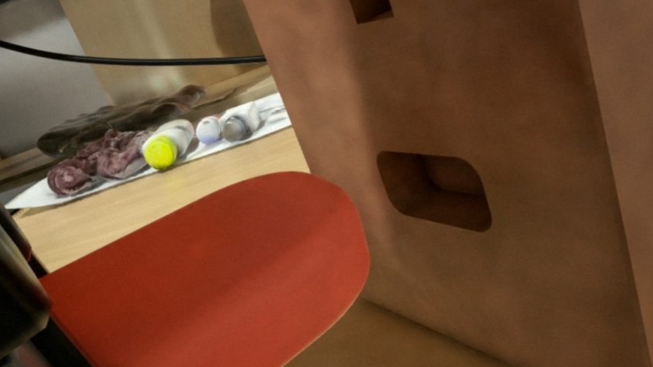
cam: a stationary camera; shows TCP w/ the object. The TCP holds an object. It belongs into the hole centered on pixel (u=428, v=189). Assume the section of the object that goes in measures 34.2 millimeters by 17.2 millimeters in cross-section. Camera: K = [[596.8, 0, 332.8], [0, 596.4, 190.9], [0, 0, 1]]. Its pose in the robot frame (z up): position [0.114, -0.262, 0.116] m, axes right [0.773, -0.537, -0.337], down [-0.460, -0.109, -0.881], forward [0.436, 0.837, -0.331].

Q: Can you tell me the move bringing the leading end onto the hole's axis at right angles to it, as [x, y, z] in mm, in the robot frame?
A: [0.0, 12.3, -12.5]

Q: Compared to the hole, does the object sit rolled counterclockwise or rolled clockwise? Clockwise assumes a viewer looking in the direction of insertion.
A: clockwise

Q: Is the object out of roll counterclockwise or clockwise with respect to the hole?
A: clockwise

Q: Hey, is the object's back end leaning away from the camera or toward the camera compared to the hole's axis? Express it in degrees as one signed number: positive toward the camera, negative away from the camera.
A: -1

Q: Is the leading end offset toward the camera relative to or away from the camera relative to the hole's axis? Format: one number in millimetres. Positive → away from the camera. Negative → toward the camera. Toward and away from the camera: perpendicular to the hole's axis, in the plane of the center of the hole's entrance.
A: -16.5

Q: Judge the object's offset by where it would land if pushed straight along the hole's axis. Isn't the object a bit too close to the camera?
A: Yes

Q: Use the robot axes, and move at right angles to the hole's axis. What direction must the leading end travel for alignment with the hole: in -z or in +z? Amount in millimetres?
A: 12.5 mm -z

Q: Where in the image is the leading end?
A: [338, 211]

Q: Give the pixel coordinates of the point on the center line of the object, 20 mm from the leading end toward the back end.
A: [246, 268]

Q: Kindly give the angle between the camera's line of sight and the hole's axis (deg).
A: 56

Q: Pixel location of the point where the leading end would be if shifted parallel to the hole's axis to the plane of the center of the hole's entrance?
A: [452, 141]

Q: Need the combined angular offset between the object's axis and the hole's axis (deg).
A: 1
